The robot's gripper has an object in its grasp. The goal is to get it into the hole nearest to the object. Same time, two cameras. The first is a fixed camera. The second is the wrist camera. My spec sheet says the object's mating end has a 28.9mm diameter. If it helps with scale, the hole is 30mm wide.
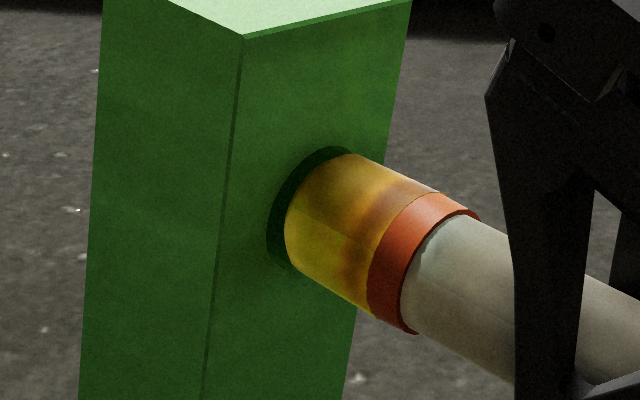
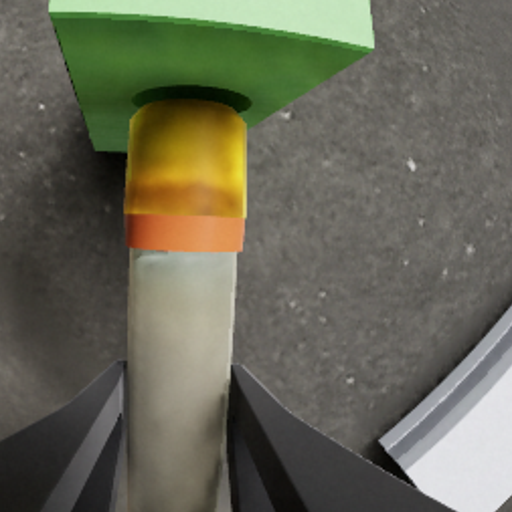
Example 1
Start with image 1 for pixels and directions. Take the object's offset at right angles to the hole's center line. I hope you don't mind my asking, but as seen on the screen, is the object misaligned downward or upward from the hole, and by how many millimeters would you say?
Upward, 0.9 mm
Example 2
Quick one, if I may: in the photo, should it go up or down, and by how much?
Down, 0.9 mm
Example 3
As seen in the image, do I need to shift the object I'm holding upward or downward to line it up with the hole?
downward
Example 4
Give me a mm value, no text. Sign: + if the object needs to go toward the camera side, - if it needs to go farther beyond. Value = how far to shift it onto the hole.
-1.9
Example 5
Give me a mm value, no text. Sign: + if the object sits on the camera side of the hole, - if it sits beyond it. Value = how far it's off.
1.9
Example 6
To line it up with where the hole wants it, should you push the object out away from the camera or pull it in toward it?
Push out
